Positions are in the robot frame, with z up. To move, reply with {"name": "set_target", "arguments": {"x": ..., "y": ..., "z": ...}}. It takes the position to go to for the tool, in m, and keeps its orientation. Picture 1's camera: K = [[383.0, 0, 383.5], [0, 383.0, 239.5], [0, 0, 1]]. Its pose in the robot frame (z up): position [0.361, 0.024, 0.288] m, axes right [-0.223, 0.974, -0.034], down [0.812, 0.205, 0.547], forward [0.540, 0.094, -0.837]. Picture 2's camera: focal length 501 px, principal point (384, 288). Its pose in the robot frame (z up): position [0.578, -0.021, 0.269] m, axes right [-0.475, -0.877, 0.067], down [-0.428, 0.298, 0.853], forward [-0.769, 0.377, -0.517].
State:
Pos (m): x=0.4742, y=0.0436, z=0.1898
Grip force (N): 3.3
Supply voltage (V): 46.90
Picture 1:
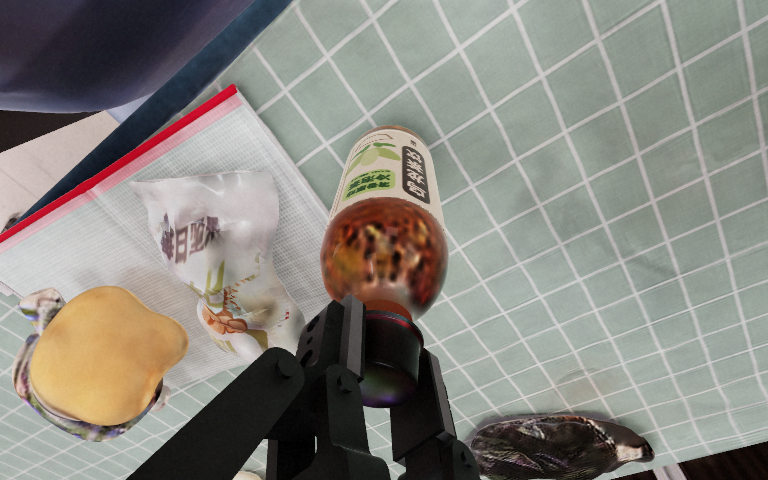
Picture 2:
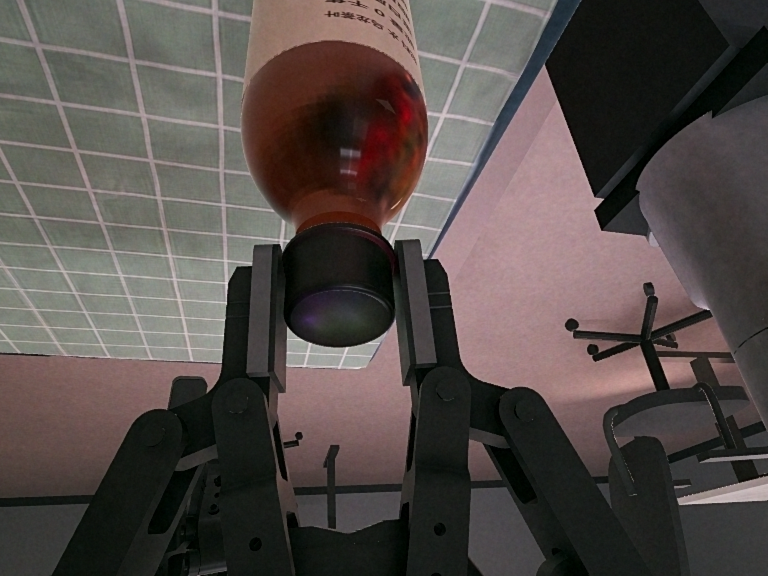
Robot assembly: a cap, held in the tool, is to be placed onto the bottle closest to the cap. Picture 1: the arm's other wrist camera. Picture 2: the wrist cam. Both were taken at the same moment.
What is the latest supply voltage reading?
46.90 V
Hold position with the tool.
{"name": "set_target", "arguments": {"x": 0.4742, "y": 0.0436, "z": 0.1898}}
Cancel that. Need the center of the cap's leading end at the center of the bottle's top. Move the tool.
{"name": "set_target", "arguments": {"x": 0.4746, "y": 0.0433, "z": 0.1816}}
